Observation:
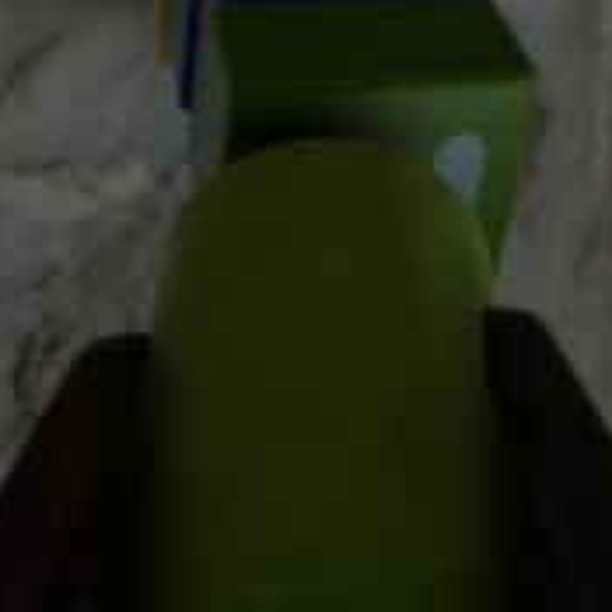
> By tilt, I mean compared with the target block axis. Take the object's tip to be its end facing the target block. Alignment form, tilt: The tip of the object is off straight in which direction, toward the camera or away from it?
The tip is off straight by 3° away from the camera.
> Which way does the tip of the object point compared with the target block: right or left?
Right
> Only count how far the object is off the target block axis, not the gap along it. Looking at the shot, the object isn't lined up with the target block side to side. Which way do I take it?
Right
